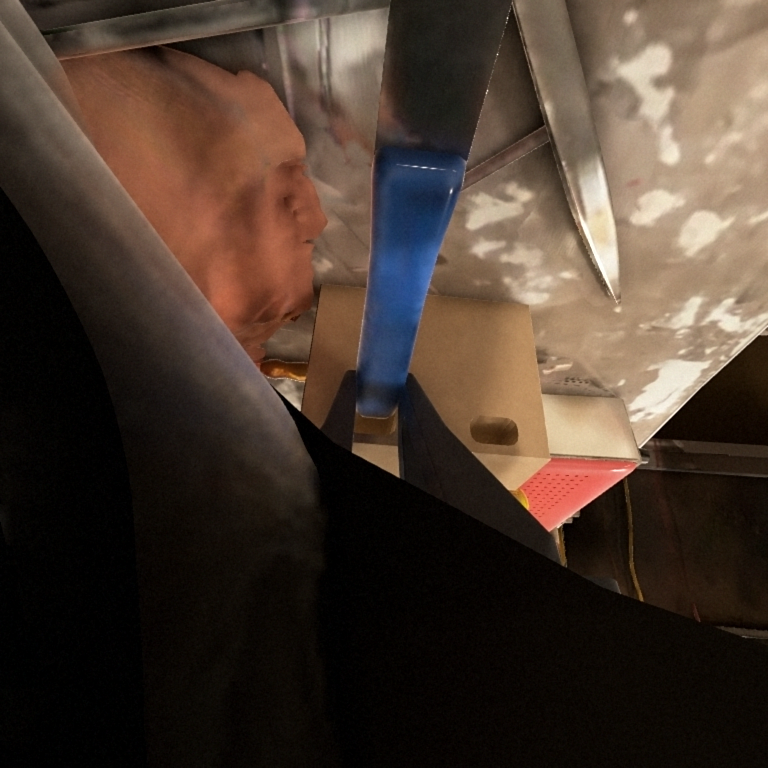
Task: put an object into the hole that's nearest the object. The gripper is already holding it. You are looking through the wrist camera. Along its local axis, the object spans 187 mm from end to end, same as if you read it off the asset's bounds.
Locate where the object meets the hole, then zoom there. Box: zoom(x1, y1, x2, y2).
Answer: zoom(310, 310, 460, 460)
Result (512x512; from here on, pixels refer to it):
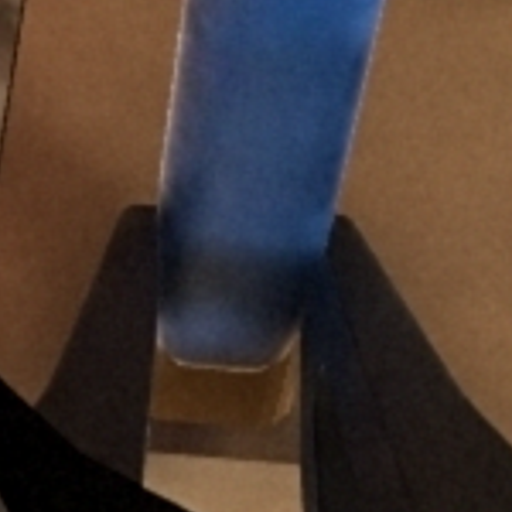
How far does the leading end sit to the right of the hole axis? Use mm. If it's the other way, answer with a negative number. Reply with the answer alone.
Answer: 0
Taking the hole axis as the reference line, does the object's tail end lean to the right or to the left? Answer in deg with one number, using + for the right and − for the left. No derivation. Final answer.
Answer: +1
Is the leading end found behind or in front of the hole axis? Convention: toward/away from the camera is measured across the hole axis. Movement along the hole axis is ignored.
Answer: behind
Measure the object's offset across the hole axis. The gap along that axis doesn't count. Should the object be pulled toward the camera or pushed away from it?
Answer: pulled
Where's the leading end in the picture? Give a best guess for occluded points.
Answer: [219, 348]
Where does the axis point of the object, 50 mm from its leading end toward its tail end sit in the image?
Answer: [272, 69]
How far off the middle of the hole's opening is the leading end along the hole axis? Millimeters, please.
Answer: 3 mm
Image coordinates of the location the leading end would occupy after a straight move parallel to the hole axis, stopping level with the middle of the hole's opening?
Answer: [217, 360]
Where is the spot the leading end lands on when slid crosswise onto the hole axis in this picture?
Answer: [212, 363]
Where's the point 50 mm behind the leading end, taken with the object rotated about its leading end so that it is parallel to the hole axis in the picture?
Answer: [265, 69]
